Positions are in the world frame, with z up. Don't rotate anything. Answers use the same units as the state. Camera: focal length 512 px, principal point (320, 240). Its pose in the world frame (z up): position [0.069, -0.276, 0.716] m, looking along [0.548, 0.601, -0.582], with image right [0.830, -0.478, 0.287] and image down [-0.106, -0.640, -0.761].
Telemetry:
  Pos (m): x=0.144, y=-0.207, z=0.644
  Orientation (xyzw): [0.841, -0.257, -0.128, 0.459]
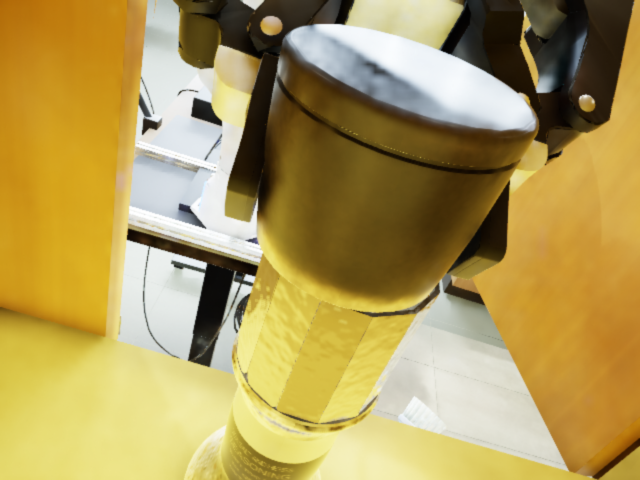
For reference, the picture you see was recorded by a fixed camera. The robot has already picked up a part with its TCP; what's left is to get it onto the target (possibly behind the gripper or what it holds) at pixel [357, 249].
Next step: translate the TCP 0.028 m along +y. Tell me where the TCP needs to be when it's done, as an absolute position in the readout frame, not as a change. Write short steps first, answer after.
Now at x=0.144, y=-0.207, z=0.644
Move by x=0.000, y=0.028, z=0.000
x: 0.144 + 0.000 = 0.144
y: -0.207 + 0.028 = -0.179
z: 0.644 + 0.000 = 0.644
So: x=0.144, y=-0.179, z=0.644
